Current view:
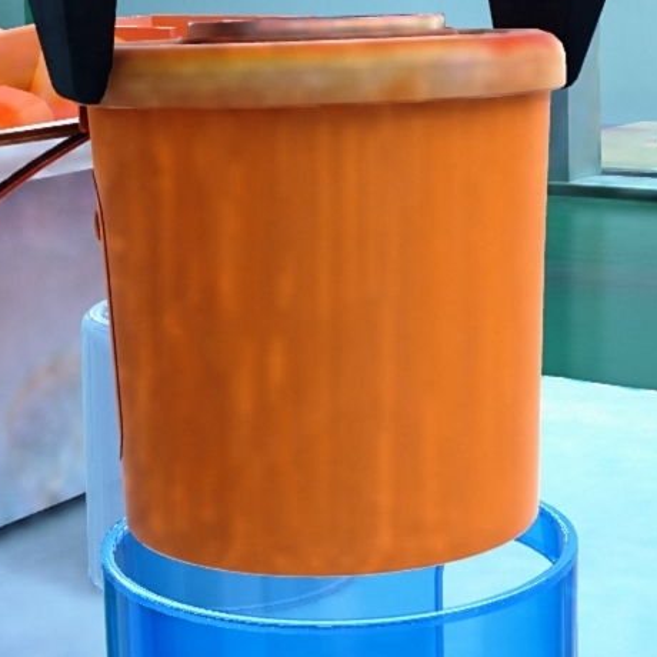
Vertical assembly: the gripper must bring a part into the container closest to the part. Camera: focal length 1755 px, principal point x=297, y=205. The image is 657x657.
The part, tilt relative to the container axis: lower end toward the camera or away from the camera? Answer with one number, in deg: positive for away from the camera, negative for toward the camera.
-1
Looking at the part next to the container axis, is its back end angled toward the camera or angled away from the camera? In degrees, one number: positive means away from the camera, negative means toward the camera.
1
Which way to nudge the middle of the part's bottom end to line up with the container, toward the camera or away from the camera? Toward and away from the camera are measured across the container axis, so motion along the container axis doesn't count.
Toward
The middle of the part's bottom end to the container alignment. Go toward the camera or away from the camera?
Toward
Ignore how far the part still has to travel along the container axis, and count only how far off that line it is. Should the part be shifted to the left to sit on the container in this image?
No
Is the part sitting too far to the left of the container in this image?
Yes
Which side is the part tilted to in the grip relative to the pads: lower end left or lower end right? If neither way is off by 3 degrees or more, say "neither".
neither
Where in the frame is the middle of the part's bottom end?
x=332, y=511
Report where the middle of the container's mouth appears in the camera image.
x=338, y=536
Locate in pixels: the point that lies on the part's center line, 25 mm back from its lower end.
x=325, y=307
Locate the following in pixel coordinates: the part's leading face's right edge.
x=537, y=505
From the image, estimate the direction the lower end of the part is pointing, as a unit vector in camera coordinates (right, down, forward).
[0.03, 0.99, 0.11]
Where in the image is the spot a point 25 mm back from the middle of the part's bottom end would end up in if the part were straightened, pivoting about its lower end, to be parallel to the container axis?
x=325, y=308
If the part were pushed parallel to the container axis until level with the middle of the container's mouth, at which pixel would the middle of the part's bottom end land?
x=332, y=525
